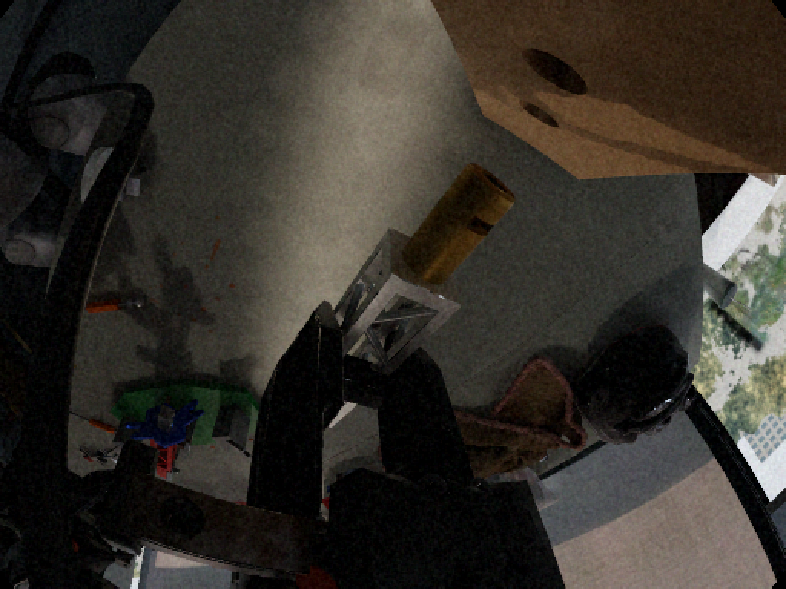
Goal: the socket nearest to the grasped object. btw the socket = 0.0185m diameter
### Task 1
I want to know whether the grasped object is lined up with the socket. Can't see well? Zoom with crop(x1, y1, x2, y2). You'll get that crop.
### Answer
crop(320, 0, 730, 410)
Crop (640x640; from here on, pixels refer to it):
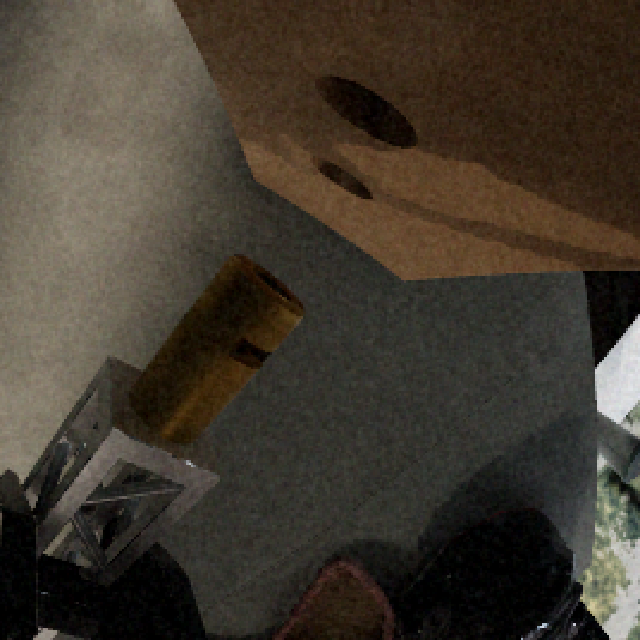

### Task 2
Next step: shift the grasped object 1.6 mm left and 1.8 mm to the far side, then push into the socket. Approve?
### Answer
No. Swing the grasped object's rear end 6.0° right and 8.4° to the near side, pivoting on its leading end. Then make that move, and slide it straight in.

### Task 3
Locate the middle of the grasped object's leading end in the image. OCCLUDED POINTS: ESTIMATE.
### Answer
[271, 281]

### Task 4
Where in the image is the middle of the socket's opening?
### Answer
[366, 112]

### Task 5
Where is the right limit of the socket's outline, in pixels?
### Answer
[415, 145]

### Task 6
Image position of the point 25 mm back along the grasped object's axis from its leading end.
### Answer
[180, 393]

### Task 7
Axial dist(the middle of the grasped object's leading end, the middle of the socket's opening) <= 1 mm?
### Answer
No

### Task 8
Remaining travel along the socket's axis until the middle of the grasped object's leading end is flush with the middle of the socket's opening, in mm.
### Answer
32.9 mm

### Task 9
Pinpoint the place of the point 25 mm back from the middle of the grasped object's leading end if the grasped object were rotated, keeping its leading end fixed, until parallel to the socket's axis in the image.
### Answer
[188, 408]

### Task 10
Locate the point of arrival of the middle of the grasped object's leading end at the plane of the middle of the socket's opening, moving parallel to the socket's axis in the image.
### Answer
[377, 114]
